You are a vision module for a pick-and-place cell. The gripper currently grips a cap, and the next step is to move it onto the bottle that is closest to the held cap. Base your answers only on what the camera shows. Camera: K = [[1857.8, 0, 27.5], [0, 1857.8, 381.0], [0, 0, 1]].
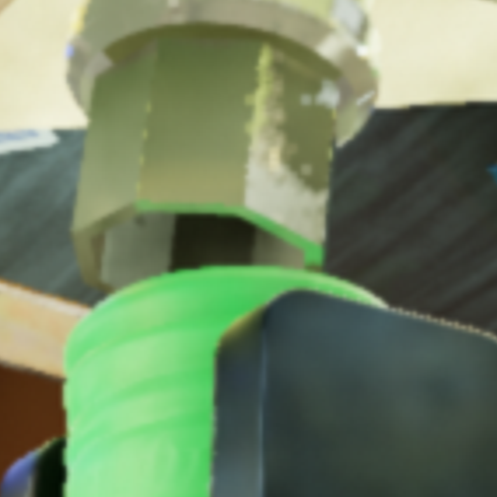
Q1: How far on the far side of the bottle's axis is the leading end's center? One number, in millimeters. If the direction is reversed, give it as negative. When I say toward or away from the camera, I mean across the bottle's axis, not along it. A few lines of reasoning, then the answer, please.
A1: Leading end at x=237, y=330, bottle at x=198, y=265
Gap along the axis ≈ 6.6 mm
Pushed straight on, it lands at x=245, y=253
Its miss has a component of 16.6 px closer to the camera
Scale that way ≈ 6.14 px/mm
Offset = 16.6 / 6.14 = 2.7 mm
Final answer: -2.7
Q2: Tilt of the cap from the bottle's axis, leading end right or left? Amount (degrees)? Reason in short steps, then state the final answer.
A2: Leading end at x=237, y=330
10 mm back along its center line: x=239, y=456
If it were straight, that would be at x=224, y=453
The difference has a component of 15.6 px right
At about 13.82 px/mm, that's 15.6 / 13.82 = 1.1 mm
Its rear end leans asin(1.1 / 10) = 6° that way, so its leading end points left
Final answer: 6° left
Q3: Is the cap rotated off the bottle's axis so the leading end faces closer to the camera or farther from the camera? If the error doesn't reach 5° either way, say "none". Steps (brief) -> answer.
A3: If it were straight, the cap would be seen about 64° from end-on
It's seen about 67° from end-on
Its rear end leans 67 - 64 = 3° farther from the camera, so its leading end points closer to the camera
Final answer: none
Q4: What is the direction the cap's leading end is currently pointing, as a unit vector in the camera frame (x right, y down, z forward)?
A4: [0.03, -0.93, 0.37]
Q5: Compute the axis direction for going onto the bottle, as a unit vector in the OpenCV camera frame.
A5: [0.14, -0.91, 0.40]
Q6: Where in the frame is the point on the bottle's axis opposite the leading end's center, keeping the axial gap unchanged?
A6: x=189, y=341
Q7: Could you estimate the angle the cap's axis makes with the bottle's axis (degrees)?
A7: 7
